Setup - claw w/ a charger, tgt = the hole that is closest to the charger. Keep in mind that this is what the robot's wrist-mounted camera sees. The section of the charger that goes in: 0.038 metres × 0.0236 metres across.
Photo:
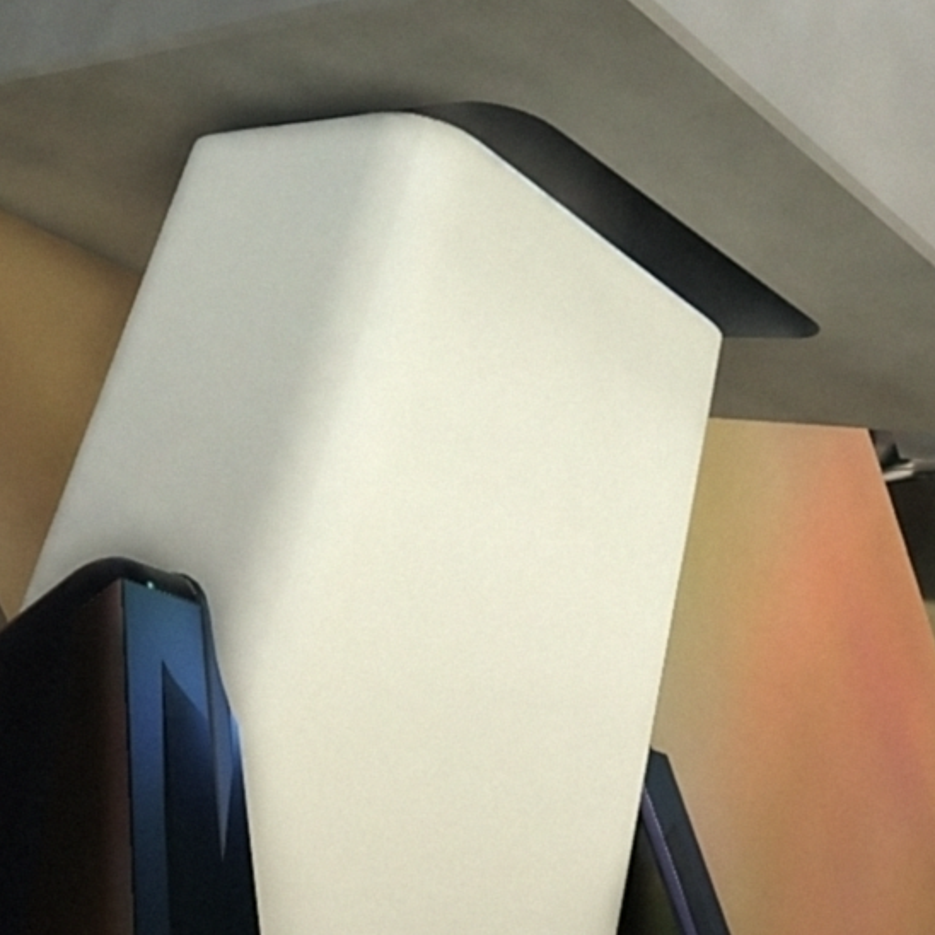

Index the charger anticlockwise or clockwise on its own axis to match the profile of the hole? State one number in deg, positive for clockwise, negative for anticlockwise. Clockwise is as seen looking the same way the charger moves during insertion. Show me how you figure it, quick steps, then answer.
Across its leading end, its midline runs from x=360, y=241 to x=609, y=233
Matched to the hole, that would run from x=364, y=244 to x=605, y=230
So it's rolled about 2° clockwise
Answer: -2
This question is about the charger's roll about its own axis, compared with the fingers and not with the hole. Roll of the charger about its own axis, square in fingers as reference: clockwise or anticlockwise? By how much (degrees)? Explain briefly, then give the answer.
Across its leading end, its midline runs from x=360, y=241 to x=609, y=233
Square in the fingers, that would run from x=362, y=243 to x=607, y=231
So it's rolled about 1° clockwise
Answer: 1° clockwise
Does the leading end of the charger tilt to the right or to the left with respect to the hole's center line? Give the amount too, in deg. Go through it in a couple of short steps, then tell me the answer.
Leading end at x=475, y=237
30 mm back along its center line: x=355, y=683
If it were straight, that would be at x=352, y=682
The difference has a component of 2.3 px to the right
At about 16.04 px/mm, that's 2.3 / 16.04 = 0.1 mm
Its tail end leans asin(0.1 / 30) = 0° that way
Answer: 0°
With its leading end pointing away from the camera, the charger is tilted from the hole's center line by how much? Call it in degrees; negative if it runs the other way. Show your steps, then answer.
If it were straight, the charger would be seen about 72° from end-on
It's seen about 72° from end-on
Its tail end leans 72 - 72 = 0°
Answer: 0
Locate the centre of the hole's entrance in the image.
x=552, y=238
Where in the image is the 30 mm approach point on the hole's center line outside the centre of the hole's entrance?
x=440, y=682
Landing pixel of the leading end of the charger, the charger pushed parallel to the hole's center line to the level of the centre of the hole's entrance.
x=480, y=220
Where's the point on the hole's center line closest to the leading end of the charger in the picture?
x=547, y=256
